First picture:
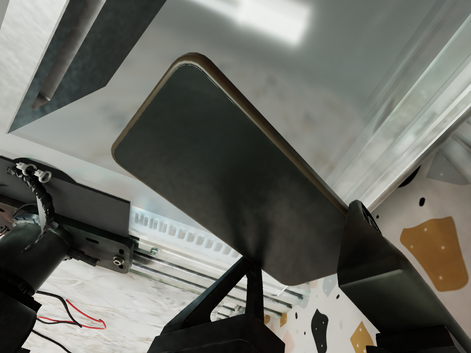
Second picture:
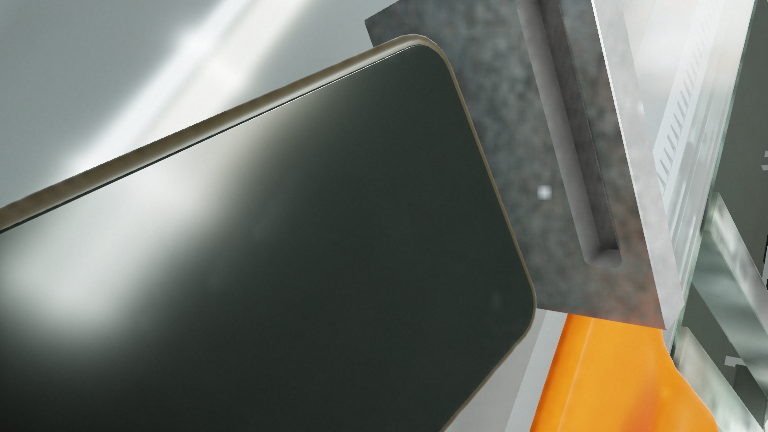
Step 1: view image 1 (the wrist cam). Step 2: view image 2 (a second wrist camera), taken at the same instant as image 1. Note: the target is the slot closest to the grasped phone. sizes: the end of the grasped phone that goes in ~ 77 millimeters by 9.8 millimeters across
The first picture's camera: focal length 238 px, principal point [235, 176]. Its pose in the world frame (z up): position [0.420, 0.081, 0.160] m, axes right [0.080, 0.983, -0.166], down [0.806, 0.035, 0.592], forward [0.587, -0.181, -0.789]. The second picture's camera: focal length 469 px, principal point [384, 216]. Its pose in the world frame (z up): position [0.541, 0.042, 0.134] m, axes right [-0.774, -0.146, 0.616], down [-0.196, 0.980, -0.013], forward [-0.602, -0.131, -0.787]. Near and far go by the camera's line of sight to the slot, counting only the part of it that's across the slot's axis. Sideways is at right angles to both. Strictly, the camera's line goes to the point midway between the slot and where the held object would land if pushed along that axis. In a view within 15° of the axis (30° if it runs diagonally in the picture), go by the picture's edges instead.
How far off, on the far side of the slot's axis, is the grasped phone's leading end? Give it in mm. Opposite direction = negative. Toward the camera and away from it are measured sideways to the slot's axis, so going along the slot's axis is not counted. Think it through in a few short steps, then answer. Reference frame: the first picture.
The first picture: leading end at [141, 105], slot at [72, 45]
The second picture: leading end at [483, 184], slot at [571, 141]
Let g be the gap along the axis, d the offset away from the first picture's camera, and s the offset downward in the first picture
s ≈ -1.9 mm
In the first picture it looks 32.3 mm out along the axis: 0.94 g + 0.34 d = 32.3
In the second picture it looks -4.2 mm across the axis (down is positive): -0.88 d - 0.47 s = -4.2
Solving: g = 32.3 mm, d = 5.8 mm
So: 5.8
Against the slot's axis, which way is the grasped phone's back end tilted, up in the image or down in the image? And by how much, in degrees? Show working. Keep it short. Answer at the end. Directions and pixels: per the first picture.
Leading end at [141, 105]
50 mm back along its center line: [218, 172]
If it were straight, that would be at [215, 176]
The difference has a component of 5.2 px up in the image
At about 1.84 px/mm, that's 5.2 / 1.84 = 2.8 mm
Its back end leans asin(2.8 / 50) = 3° that way, so its leading end points down in the image
So: 3° up
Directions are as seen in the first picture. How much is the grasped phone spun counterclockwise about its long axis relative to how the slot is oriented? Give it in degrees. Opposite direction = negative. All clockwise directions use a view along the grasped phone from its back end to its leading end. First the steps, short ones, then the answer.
Across its leading end, its midline runs from [111, 145] to [182, 51]
Matched to the slot, that would run from [111, 146] to [183, 50]
So it's rolled about 1° counterclockwise
So: 1
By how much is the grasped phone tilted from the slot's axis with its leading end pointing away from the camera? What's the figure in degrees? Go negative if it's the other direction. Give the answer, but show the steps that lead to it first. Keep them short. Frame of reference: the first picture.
If it were straight, the grasped phone would be seen about 85° from end-on
It's seen about 84° from end-on
Its back end leans 85 - 84 = 1° toward the camera, so its leading end points away from the camera
So: 1
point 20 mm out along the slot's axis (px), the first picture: [114, 85]
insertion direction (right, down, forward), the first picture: [-0.66, -0.66, -0.36]
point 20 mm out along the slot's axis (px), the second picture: [533, 169]
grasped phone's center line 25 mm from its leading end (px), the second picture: [415, 237]
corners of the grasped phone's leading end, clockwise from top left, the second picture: [419, 56], [447, 43], [542, 300], [512, 295]
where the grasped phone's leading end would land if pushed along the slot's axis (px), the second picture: [551, 138]
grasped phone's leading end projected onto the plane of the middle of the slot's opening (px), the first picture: [80, 46]
